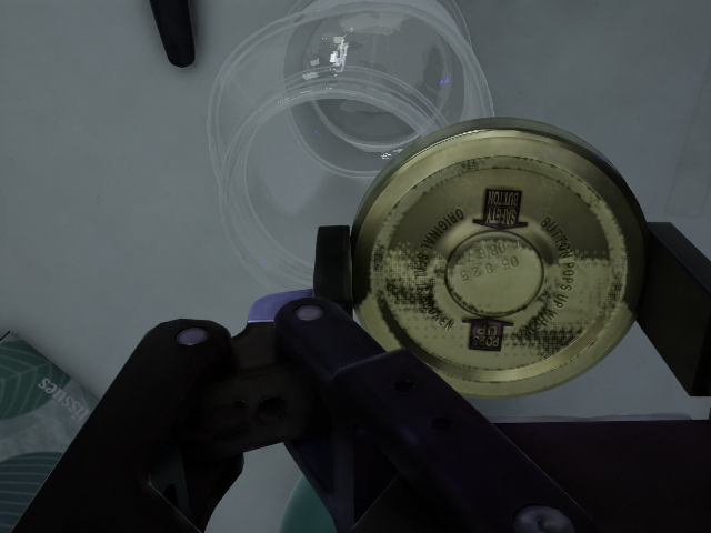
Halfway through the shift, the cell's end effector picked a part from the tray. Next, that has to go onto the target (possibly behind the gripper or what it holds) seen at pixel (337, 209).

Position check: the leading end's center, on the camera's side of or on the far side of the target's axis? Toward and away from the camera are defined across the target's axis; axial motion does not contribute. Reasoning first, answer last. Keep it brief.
Leading end at [492, 258], target at [337, 209]
Gap along the axis ≈ 6.4 mm
Pushed straight on, it lands at [490, 247]
Its miss has a component of 34.0 px away from the camera
Scale that way ≈ 3.86 px/mm
Offset = 34.0 / 3.86 = 8.8 mm
Final answer: far side
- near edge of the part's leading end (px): [503, 116]
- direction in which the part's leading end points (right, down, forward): [0.10, -0.42, 0.90]
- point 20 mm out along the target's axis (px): [327, 243]
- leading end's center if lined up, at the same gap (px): [334, 220]
